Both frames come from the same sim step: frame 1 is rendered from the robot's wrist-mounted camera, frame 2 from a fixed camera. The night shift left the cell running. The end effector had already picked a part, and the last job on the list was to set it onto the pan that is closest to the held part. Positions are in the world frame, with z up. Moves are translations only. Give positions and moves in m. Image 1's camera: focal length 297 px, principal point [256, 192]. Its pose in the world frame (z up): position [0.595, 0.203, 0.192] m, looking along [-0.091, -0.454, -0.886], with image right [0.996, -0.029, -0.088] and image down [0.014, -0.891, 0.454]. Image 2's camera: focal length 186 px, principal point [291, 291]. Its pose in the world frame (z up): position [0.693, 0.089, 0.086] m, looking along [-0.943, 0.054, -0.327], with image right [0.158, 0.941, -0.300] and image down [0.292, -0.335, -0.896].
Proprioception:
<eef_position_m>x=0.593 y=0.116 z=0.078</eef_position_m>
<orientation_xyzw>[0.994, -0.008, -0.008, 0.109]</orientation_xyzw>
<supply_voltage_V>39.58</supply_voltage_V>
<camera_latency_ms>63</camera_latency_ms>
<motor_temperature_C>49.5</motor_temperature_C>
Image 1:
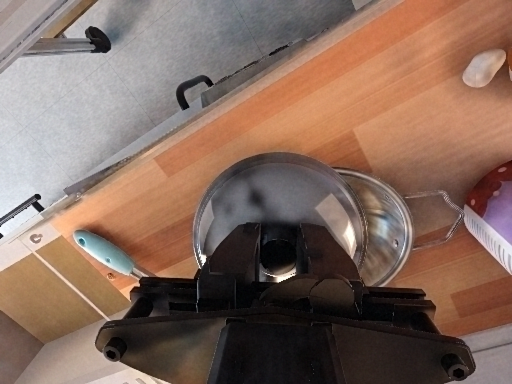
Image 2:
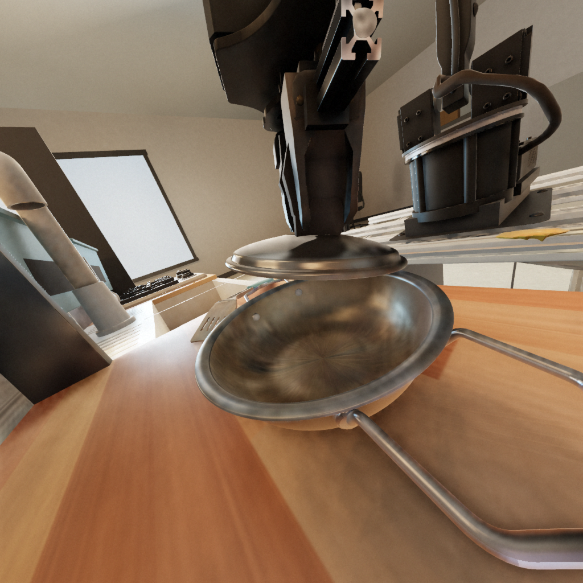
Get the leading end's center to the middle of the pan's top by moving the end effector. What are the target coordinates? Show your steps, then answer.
Now at x=0.593 y=0.116 z=0.078
Move by x=0.027 y=-0.013 z=-0.014
x: 0.593 + 0.027 = 0.620
y: 0.116 - 0.013 = 0.103
z: 0.078 - 0.014 = 0.064
Final answer: x=0.620 y=0.103 z=0.064
